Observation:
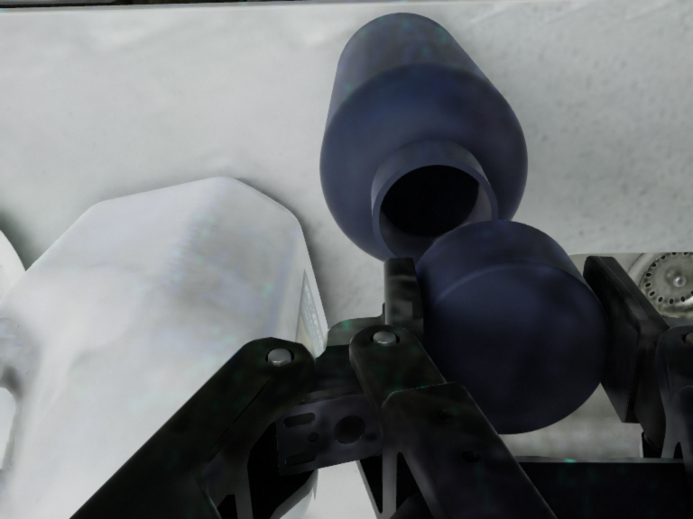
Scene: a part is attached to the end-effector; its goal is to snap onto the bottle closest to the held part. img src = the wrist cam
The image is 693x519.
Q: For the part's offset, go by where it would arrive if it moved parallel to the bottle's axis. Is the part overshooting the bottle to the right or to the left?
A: right
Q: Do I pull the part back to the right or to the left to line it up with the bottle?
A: left
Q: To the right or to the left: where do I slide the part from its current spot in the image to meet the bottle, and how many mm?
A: To the left, 8.1 mm
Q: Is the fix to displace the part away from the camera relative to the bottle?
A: No
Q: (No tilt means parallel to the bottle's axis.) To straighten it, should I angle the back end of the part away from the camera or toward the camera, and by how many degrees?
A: Away from the camera, 2 degrees
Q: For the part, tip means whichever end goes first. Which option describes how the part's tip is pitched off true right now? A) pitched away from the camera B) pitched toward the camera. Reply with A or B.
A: A
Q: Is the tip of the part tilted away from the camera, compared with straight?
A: Yes
